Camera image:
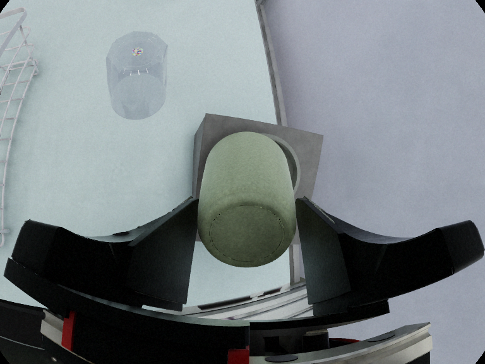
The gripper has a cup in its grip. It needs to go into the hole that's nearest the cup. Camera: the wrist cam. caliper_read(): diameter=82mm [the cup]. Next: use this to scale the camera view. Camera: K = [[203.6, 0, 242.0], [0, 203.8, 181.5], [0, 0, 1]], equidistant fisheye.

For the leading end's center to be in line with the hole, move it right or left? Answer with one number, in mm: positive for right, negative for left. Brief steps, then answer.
Leading end at [246, 173], hole at [261, 176]
Gap along the axis ≈ 11.9 mm
Pushed straight in, it lands at [244, 170]
Its miss has a component of 17.7 px left
Scale that way ≈ 0.93 px/mm
Offset = 17.7 / 0.93 = 19.0 mm
=> +19.0
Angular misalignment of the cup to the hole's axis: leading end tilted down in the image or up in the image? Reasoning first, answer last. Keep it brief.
Leading end at [246, 173]
50 mm back along its center line: [246, 198]
If it were straight, that would be at [260, 185]
The difference has a component of 12.6 px down in the image
At about 1.28 px/mm, that's 12.6 / 1.28 = 9.8 mm
Its rear end leans asin(9.8 / 50) = 11° that way, so its leading end points up in the image
=> Up
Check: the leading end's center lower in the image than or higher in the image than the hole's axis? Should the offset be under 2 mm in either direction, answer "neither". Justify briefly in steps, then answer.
Leading end at [246, 173], hole at [261, 176]
Gap along the axis ≈ 11.9 mm
Pushed straight in, it lands at [244, 170]
Its miss has a component of 6.4 px up in the image
Scale that way ≈ 0.94 px/mm
Offset = 6.4 / 0.94 = 6.8 mm
=> Higher
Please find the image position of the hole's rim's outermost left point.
[222, 178]
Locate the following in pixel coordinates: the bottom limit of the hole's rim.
[260, 213]
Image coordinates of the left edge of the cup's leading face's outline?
[205, 171]
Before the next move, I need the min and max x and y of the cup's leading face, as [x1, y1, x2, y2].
[205, 131, 288, 208]
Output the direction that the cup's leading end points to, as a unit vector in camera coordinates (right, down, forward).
[0.02, -0.42, 0.91]
